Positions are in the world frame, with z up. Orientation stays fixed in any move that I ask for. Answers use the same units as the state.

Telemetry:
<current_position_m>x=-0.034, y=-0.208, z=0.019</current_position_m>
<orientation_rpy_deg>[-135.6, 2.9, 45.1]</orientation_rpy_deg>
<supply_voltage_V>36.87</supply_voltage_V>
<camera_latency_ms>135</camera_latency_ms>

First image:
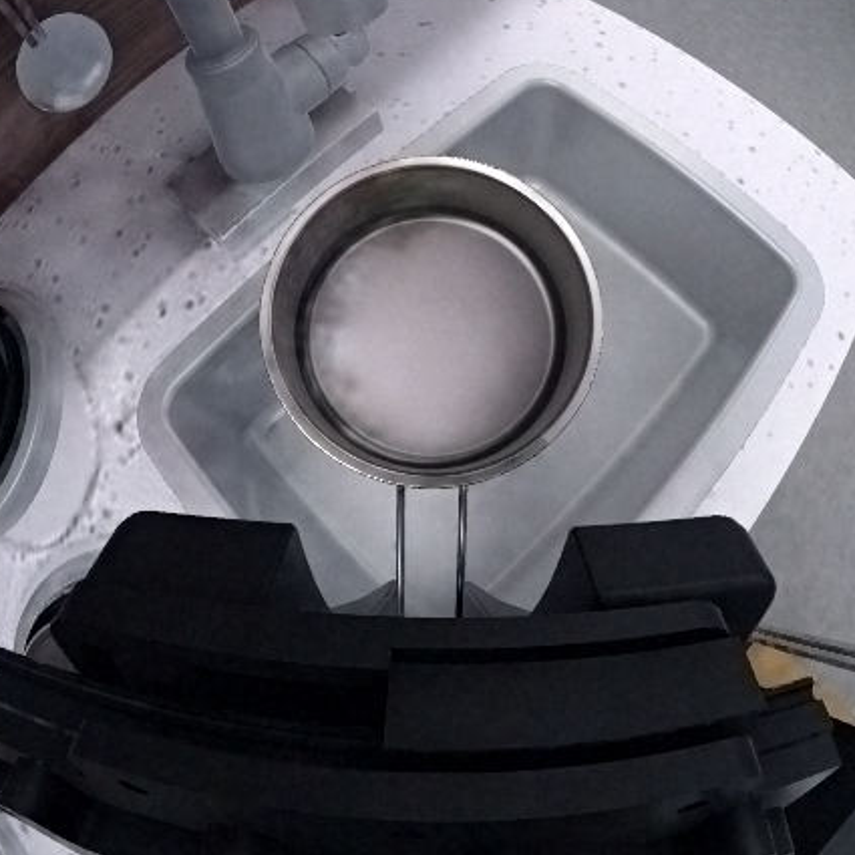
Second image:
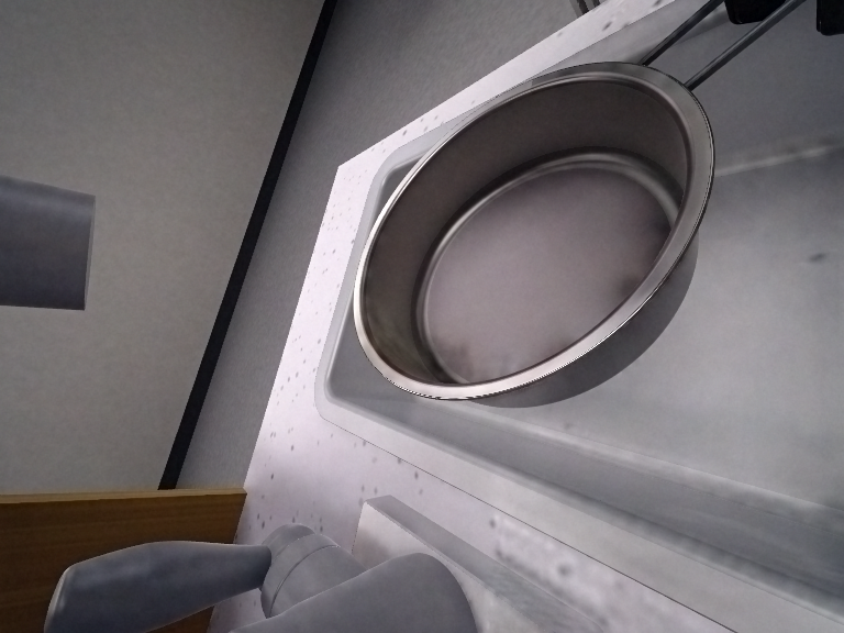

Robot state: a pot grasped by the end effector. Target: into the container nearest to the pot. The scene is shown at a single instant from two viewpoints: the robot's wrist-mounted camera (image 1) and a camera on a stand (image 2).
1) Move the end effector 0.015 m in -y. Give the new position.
x=-0.034, y=-0.223, z=0.019
